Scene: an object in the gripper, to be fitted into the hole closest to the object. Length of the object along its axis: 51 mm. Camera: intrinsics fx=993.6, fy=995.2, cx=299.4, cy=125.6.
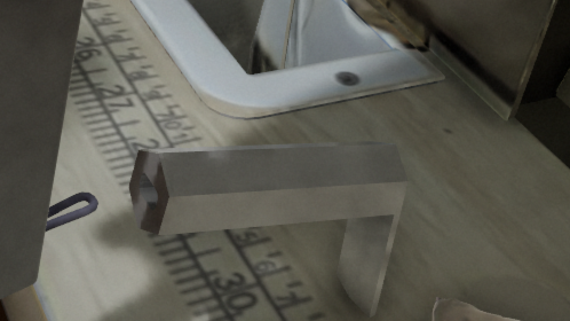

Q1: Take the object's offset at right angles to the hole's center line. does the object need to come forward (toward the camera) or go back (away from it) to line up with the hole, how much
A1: forward, 3 mm
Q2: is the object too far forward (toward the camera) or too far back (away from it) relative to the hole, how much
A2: too far back, 3 mm
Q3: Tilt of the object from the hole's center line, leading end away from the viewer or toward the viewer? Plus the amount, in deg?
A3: away, 11 degrees
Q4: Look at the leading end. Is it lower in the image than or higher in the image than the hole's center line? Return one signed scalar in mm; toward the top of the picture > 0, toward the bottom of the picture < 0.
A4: 0
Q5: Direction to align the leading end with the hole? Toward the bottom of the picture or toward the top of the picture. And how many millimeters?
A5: 0 mm
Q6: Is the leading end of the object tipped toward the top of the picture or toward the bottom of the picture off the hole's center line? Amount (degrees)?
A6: up, 18 degrees
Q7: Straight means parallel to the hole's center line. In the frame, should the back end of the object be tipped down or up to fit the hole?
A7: up
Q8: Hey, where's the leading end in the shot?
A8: (95, 197)
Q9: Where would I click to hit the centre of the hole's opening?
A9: (148, 191)
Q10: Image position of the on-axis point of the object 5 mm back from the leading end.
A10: (71, 208)
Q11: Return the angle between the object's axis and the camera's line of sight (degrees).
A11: 59 degrees
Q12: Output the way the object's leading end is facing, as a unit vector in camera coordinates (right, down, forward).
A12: [0.65, -0.31, 0.69]
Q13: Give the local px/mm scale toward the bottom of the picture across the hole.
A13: 5.9
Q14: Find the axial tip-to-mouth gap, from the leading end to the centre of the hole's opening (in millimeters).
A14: 8 mm
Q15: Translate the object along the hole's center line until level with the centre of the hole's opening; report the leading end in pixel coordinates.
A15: (141, 194)
